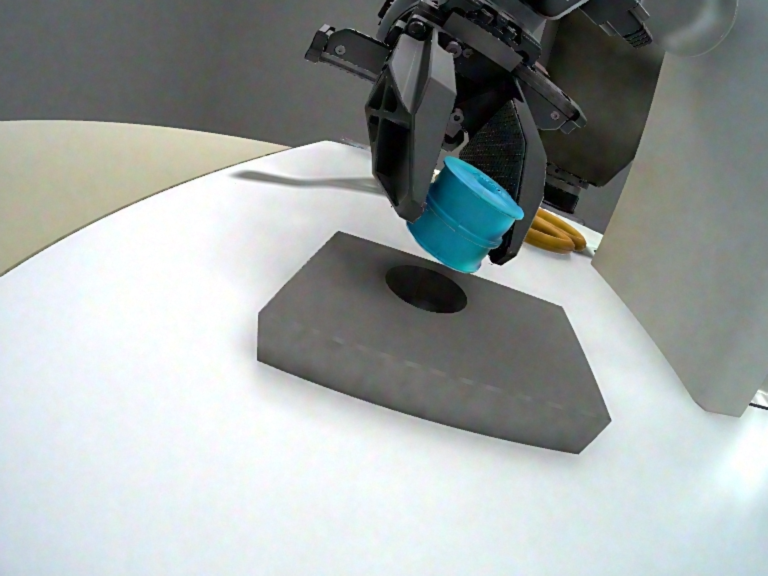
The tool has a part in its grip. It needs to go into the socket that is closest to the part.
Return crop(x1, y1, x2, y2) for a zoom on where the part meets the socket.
crop(300, 130, 550, 380)
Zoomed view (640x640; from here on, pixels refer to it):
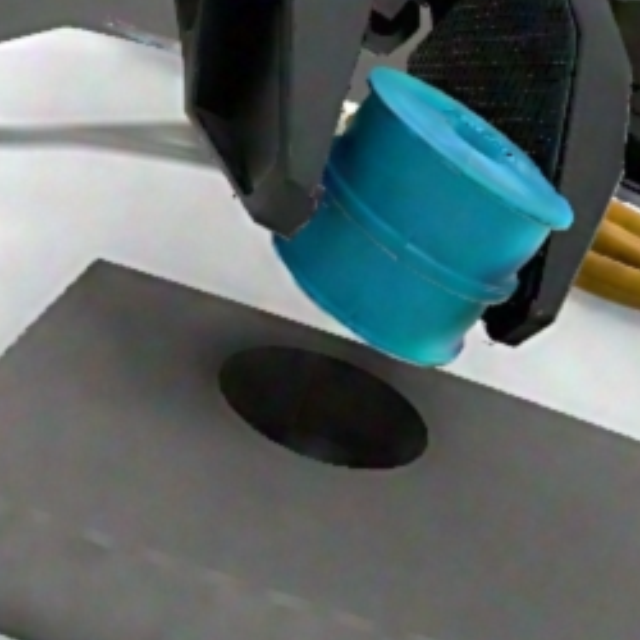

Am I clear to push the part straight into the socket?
No. Tilt the part's top 16° left and 6° farther from the camera, pivoting on its leading end. Then guide it straight in.
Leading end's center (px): [368, 283]
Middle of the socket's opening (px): [325, 402]
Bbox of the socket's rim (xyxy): [217, 345, 428, 469]
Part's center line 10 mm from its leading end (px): [433, 198]
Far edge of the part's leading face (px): [385, 245]
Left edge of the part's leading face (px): [273, 218]
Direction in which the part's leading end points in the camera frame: [-0.47, 0.66, 0.59]
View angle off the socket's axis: 63°
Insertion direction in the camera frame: [-0.25, 0.83, 0.50]
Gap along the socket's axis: 13 mm
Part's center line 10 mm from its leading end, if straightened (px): [405, 180]
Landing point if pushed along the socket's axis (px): [325, 402]
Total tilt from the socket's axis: 17°
